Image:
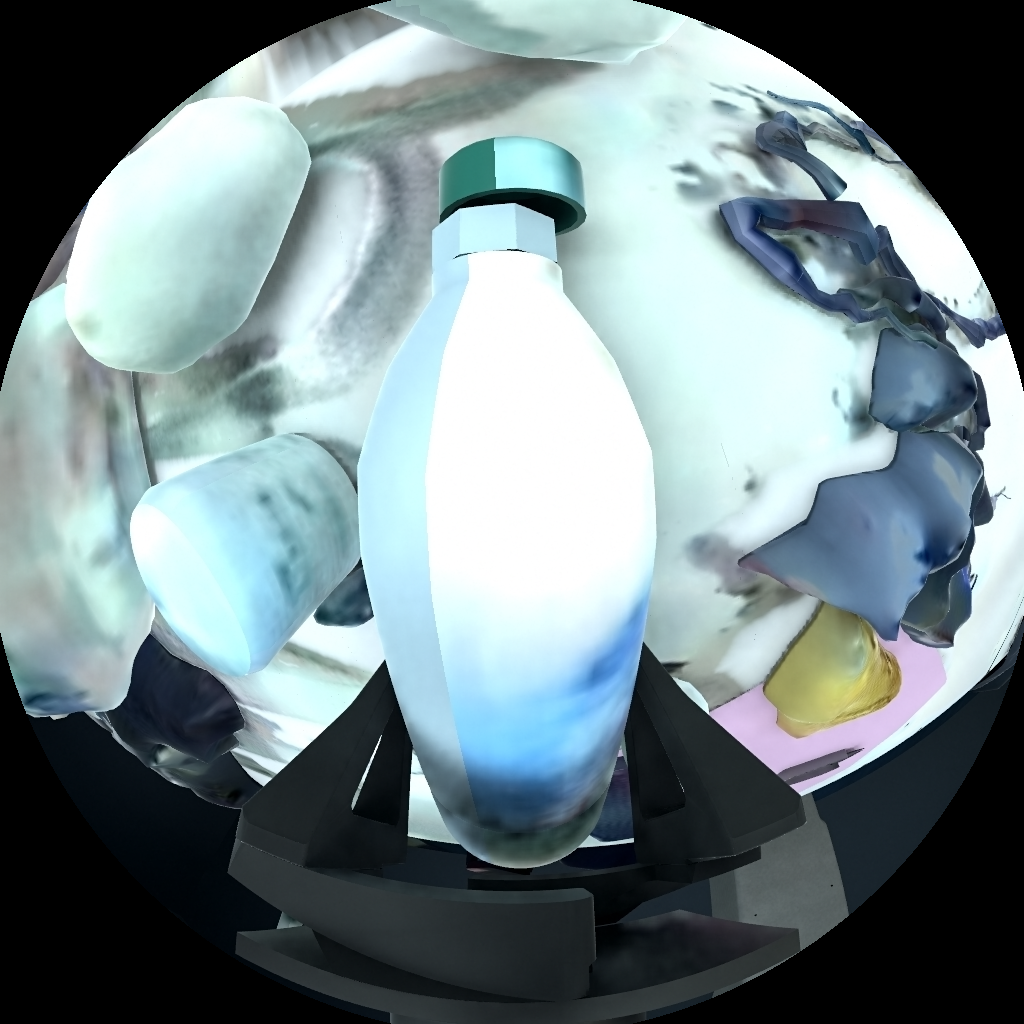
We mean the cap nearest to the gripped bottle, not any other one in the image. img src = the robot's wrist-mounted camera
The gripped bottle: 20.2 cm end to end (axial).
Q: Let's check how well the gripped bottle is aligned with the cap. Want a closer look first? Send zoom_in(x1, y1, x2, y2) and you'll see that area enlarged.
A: zoom_in(310, 80, 910, 680)
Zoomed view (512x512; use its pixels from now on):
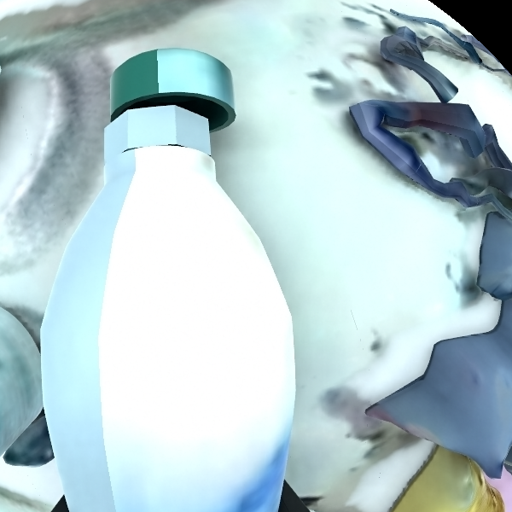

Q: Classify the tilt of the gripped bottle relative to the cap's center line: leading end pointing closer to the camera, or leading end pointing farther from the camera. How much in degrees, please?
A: 6° farther

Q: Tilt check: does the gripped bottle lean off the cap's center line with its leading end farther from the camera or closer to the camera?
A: farther

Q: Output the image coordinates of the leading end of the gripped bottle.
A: (157, 130)

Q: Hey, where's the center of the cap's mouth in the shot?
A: (173, 118)

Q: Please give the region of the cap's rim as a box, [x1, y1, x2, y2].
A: [117, 95, 228, 135]

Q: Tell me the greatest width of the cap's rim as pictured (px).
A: 111

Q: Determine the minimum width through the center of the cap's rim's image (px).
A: 40

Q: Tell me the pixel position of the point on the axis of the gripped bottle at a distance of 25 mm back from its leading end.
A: (161, 213)

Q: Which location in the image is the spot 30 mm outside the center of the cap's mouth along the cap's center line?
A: (177, 218)

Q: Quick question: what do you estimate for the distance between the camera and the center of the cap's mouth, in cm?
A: 9.4 cm

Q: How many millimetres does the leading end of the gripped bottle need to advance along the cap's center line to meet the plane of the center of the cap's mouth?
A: 3.8 mm

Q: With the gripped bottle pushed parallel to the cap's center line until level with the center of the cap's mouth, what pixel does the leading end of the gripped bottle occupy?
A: (157, 118)

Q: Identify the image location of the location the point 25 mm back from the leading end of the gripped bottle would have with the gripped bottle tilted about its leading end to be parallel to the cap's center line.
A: (161, 214)

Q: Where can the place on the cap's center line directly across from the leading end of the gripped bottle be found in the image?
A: (173, 130)
